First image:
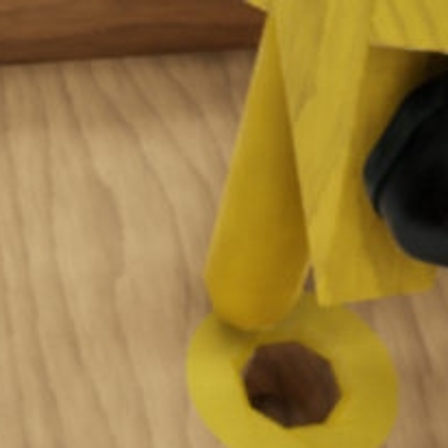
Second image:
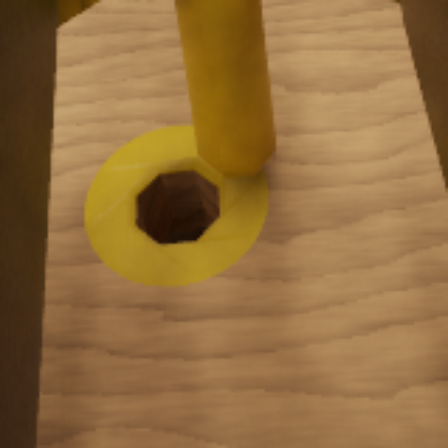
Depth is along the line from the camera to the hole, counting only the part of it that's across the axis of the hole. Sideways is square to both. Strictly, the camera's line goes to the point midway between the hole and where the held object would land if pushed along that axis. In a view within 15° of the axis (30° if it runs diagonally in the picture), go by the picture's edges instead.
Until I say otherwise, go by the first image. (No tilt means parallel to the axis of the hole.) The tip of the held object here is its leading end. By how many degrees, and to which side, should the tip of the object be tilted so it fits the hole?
3° to the left
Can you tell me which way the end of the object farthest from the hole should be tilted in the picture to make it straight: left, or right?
Right
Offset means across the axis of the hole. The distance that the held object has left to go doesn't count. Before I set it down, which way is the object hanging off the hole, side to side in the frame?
Left
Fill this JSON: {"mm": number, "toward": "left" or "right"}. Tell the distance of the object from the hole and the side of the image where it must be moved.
{"mm": 8.2, "toward": "right"}
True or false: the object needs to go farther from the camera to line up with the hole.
False
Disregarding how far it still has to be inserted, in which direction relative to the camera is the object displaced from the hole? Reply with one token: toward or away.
away
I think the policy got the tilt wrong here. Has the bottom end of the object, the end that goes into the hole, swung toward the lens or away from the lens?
toward
